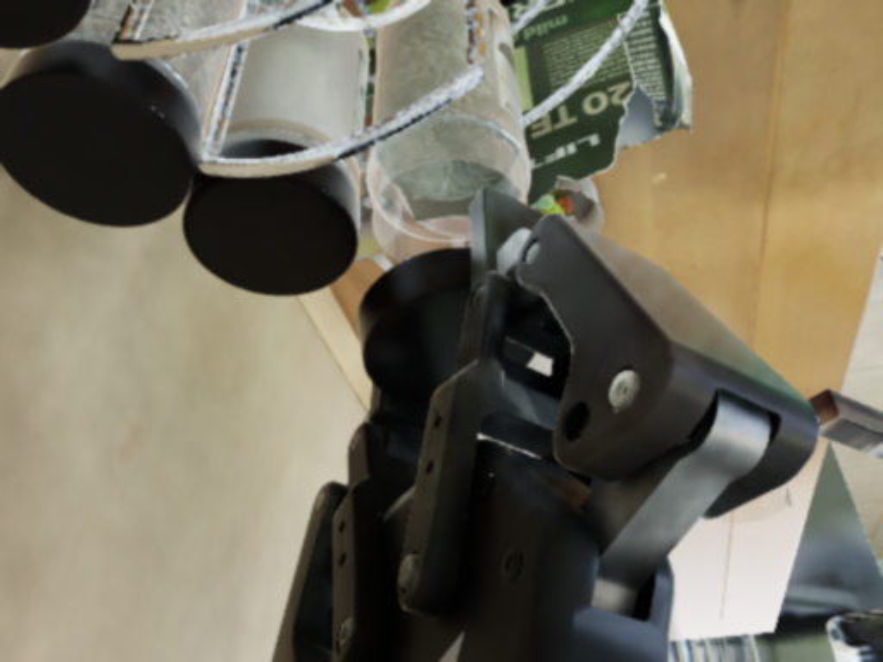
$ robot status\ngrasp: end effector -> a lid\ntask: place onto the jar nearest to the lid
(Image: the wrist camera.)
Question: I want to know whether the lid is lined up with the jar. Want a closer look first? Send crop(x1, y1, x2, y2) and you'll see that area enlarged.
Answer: crop(300, 60, 670, 430)
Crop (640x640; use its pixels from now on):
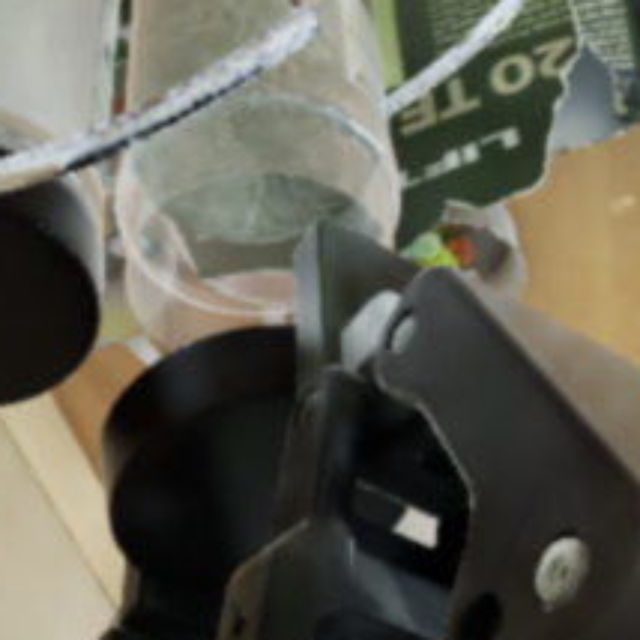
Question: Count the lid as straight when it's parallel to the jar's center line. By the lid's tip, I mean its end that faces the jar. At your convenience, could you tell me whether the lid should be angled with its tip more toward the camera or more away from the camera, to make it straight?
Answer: Toward
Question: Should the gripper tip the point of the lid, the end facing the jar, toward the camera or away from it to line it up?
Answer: Toward the camera
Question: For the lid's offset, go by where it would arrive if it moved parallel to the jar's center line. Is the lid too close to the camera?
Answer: No.
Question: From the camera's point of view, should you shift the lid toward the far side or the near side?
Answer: The near side
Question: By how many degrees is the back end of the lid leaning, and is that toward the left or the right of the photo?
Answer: 10°, toward the right.
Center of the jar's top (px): [258, 217]
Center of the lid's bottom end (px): [251, 438]
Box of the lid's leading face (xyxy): [98, 322, 400, 536]
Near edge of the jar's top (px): [255, 96]
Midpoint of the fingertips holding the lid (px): [278, 367]
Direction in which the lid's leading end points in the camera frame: [-0.18, -0.74, 0.65]
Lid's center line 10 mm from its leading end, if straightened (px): [252, 492]
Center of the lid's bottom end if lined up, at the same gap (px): [263, 376]
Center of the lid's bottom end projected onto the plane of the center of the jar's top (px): [247, 281]
